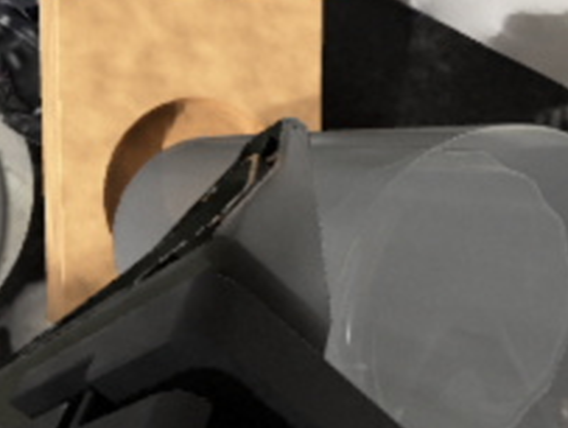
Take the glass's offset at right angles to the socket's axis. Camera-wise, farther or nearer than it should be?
Nearer
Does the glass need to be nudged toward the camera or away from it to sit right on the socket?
Away from it
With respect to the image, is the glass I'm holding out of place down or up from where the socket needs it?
down
